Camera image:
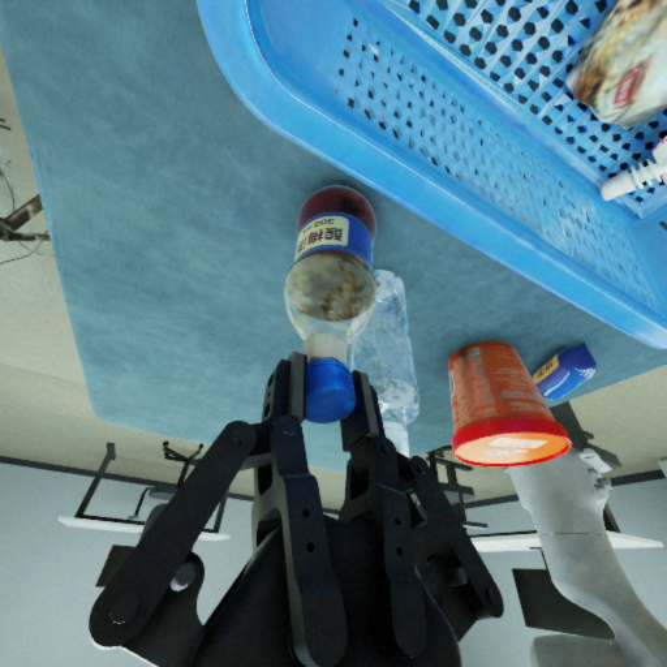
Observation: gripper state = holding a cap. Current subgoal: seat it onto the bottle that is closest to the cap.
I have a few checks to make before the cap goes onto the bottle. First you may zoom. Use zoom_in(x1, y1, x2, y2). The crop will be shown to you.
zoom_in(240, 320, 380, 460)
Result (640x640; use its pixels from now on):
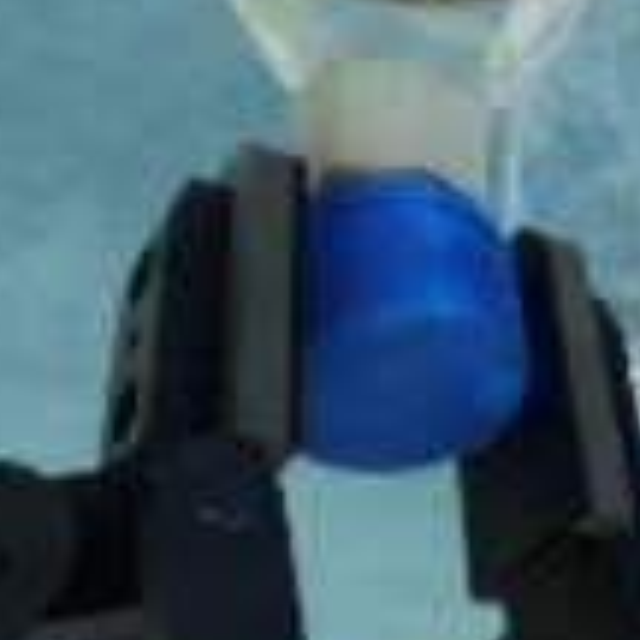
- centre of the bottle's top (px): (382, 222)
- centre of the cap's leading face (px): (380, 271)
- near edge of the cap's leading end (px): (384, 176)
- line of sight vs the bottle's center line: 58°
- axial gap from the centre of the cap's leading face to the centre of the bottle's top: 5 mm
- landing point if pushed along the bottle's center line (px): (383, 232)

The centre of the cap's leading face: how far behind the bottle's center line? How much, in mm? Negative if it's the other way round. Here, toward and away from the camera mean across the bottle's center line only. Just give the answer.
2

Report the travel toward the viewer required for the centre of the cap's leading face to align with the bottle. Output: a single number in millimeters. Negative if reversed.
2

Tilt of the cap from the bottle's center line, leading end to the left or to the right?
left

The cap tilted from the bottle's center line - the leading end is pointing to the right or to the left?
left

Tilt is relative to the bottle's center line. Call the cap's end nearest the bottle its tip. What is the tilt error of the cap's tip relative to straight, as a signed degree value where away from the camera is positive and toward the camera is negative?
+12°
